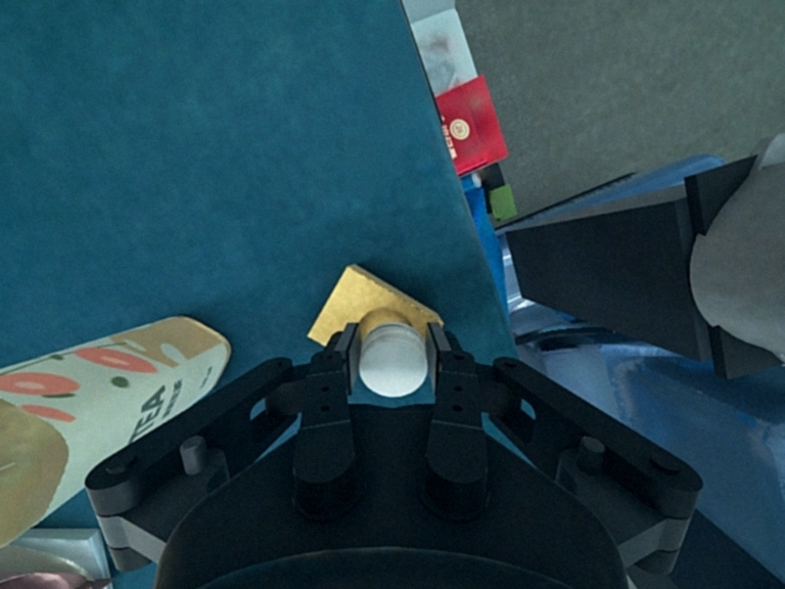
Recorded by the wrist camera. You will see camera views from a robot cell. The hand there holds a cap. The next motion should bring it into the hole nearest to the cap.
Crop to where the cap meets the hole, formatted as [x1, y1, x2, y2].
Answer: [320, 280, 440, 400]
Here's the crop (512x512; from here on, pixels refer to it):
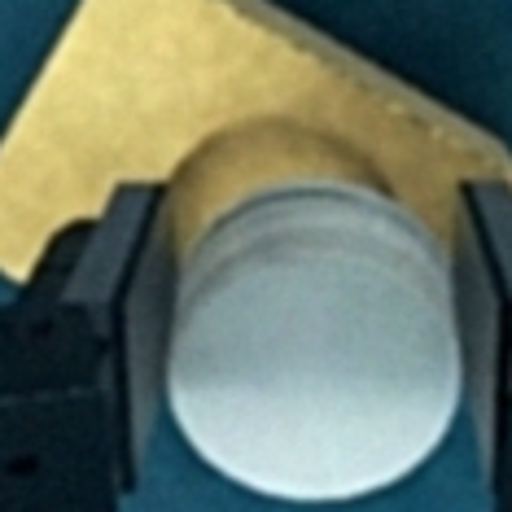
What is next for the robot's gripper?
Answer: Tilt the cap's back end 12.3 deg towards the camera, pivoting on its leading end. Move the cap 6.3 mm left and 2.0 mm away from the camera. Then guide it straight in.
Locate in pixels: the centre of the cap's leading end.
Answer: [314, 301]
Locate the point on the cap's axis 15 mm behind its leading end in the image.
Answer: [314, 367]
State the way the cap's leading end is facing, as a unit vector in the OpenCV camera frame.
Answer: [0.00, -0.36, 0.93]
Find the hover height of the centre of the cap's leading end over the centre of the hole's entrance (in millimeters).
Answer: 35.3 mm
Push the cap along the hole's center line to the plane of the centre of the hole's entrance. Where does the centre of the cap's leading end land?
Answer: [315, 227]
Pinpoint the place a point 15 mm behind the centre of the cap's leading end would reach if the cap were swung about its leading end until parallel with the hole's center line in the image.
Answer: [313, 344]
